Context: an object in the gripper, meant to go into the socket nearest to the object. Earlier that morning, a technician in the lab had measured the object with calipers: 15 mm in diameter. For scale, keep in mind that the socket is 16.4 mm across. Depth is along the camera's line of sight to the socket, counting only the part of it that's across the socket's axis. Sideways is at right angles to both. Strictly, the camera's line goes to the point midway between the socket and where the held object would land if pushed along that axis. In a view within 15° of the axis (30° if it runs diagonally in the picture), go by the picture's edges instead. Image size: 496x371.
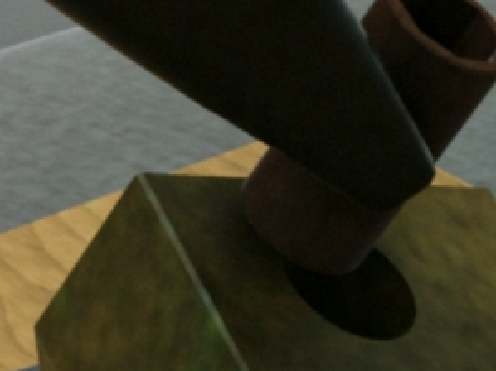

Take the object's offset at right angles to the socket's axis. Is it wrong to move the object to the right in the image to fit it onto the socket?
No

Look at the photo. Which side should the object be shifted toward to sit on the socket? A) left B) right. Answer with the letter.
B

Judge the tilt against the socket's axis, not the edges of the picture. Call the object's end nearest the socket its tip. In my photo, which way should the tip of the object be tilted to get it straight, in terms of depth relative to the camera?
Away from the camera

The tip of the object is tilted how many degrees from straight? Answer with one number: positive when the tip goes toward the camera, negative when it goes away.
+4°

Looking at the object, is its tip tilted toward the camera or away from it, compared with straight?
toward
